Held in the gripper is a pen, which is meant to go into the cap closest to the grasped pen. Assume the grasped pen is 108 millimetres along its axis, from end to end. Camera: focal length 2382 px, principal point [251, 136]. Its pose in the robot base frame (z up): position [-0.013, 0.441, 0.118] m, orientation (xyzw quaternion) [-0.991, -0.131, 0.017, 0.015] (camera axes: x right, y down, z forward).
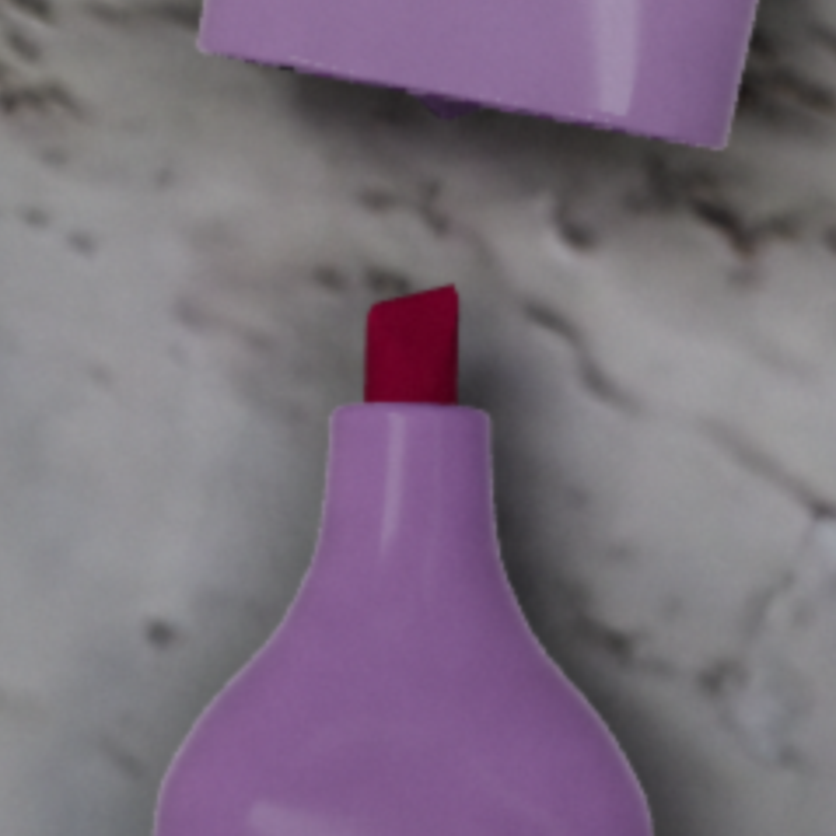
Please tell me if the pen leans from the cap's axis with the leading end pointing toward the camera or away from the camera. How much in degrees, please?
Away, 12 degrees
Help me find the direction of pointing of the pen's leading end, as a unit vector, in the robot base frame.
[-0.23, 0.96, -0.17]
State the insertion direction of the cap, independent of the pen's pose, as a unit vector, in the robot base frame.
[-0.08, 1.00, 0.05]
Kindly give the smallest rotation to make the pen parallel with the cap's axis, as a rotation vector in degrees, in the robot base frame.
[13, 1, -9]
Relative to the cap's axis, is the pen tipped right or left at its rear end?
Right
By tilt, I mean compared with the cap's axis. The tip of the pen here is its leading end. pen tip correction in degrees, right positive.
10
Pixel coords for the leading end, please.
[413, 282]
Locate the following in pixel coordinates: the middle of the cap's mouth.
[459, 100]
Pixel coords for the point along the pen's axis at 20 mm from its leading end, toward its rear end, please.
[404, 734]
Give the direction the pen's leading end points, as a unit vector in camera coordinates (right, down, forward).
[0.03, -0.98, 0.20]
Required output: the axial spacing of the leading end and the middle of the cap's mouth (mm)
8.6 mm
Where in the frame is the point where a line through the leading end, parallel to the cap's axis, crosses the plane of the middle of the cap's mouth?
[448, 98]
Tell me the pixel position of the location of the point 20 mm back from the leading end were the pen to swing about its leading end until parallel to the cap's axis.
[331, 711]
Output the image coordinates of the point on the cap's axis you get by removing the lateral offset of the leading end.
[423, 288]
